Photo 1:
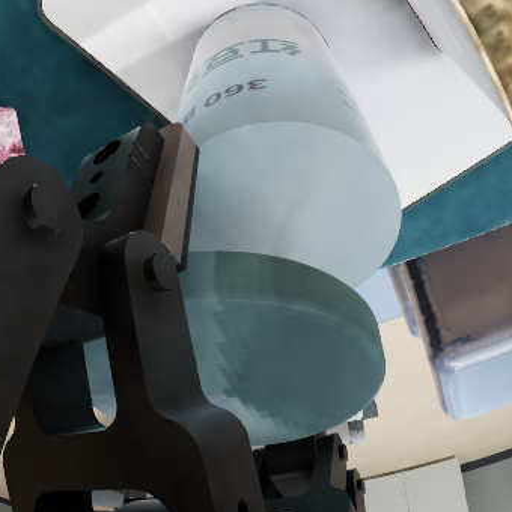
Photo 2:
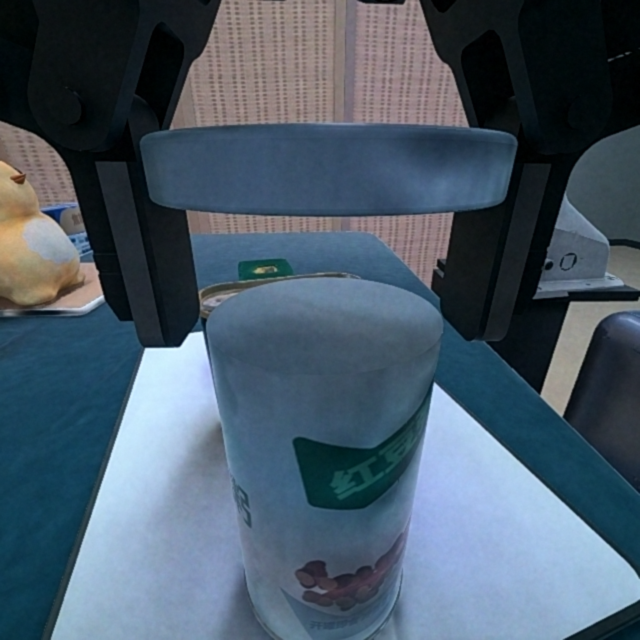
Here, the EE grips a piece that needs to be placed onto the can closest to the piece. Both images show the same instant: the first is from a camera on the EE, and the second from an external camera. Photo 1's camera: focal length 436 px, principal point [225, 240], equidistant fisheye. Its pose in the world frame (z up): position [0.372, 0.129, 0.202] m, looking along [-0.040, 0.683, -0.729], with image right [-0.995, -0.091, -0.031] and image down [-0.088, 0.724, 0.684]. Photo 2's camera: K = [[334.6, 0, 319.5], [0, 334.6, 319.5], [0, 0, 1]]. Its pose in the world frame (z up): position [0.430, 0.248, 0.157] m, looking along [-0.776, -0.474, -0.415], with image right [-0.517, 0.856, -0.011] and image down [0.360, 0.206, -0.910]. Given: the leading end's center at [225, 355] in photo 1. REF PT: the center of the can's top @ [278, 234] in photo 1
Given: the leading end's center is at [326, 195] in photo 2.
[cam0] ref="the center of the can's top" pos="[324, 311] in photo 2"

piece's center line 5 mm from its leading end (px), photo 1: [224, 375]
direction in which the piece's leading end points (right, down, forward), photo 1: [0.03, -0.69, 0.72]
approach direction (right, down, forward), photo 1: [0.03, -0.68, 0.73]
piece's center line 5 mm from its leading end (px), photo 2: [326, 168]
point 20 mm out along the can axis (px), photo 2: [323, 240]
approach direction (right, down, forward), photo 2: [0.01, 0.91, 0.41]
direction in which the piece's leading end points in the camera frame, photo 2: [0.00, 0.91, 0.42]
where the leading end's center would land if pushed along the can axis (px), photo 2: [326, 333]
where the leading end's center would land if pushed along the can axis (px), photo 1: [229, 252]

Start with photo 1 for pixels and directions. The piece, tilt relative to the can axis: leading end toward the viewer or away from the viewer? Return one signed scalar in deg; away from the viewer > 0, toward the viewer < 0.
-1

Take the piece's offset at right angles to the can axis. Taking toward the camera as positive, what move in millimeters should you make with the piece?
5.9 mm

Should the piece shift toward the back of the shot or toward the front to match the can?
Toward the front

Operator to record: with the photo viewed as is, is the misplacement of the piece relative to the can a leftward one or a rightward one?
Leftward

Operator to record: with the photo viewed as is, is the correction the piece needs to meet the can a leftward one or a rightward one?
Rightward

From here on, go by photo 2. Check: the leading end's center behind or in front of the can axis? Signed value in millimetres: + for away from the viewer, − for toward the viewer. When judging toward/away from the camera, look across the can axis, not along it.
-14.2

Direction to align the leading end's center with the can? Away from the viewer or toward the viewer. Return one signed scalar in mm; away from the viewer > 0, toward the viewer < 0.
14.2
